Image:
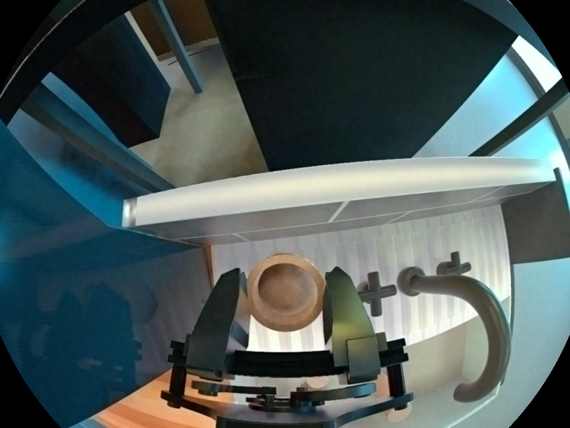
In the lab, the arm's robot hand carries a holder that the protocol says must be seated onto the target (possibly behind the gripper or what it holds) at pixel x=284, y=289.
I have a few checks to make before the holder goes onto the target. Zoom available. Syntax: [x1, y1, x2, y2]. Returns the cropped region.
[250, 220, 370, 340]
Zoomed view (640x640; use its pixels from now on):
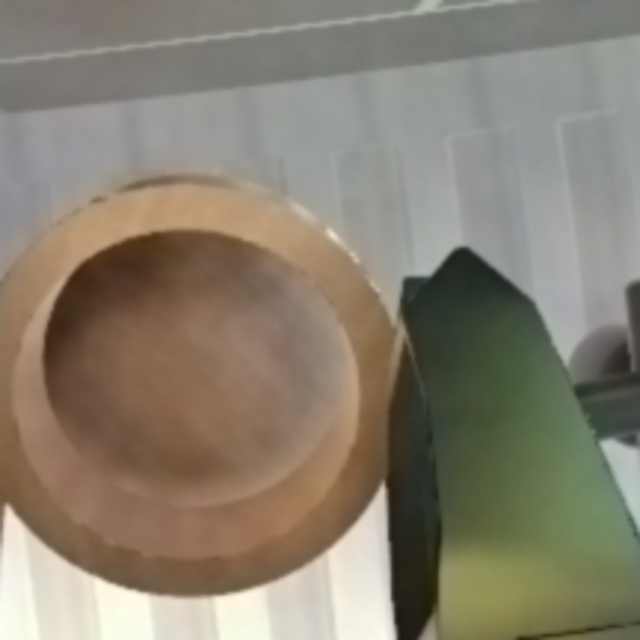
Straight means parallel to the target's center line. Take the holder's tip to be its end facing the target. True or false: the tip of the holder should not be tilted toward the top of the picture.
True
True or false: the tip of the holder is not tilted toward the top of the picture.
False
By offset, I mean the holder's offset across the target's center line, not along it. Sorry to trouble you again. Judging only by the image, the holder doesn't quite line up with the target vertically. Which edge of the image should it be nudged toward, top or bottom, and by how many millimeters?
Bottom, 1.5 mm
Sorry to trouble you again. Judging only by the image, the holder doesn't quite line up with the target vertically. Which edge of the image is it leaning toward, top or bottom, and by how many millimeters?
Top, 1.5 mm
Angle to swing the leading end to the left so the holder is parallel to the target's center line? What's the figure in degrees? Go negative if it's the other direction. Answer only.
0
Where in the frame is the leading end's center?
(193, 364)
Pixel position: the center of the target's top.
(185, 372)
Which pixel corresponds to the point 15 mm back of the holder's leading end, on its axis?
(185, 399)
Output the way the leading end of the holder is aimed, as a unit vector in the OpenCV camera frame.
[0.05, 0.12, 0.99]
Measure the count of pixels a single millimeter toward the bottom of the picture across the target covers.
8.9
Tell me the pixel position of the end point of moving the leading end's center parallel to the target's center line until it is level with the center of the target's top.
(194, 359)
